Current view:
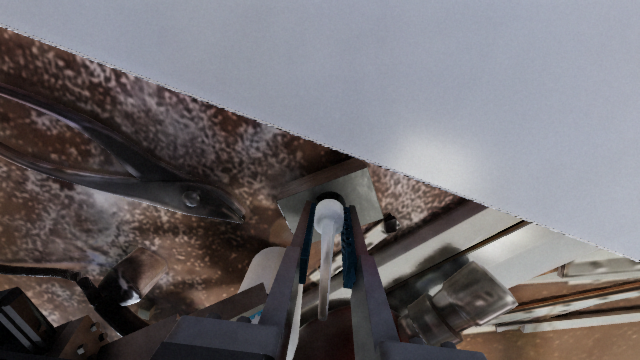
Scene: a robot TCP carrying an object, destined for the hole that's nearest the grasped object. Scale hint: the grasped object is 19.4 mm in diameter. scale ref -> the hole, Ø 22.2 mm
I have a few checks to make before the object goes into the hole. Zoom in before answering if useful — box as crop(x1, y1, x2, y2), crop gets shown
crop(250, 150, 410, 310)
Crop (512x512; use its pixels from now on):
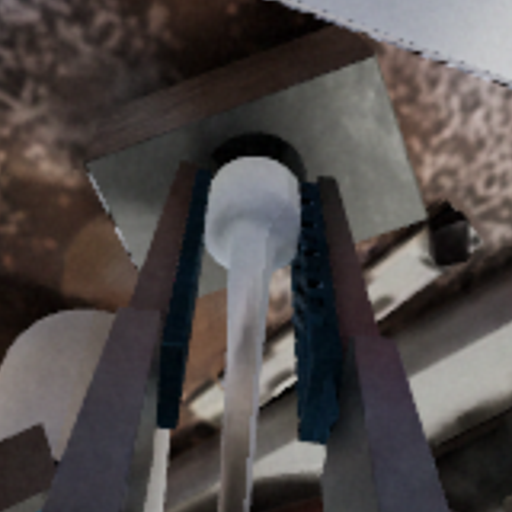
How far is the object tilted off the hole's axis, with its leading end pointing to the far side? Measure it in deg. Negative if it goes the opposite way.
-1.7
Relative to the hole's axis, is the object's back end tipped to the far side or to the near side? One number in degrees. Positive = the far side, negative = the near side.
1.7
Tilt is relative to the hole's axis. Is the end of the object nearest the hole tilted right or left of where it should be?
right
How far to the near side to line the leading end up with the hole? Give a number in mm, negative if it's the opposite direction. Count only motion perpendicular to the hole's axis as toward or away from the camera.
0.5
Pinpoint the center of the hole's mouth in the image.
(254, 180)
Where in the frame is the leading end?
(255, 197)
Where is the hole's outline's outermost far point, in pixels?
(262, 225)
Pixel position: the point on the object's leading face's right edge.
(302, 192)
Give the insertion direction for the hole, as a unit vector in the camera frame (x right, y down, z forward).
[-0.03, -0.33, 0.94]
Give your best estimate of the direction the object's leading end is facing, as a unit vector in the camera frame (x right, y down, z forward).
[0.08, -0.37, 0.93]
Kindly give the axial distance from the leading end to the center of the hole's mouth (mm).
6.8
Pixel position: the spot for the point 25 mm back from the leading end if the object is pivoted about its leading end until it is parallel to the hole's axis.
(266, 267)
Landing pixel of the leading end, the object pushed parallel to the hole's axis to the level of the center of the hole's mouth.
(252, 182)
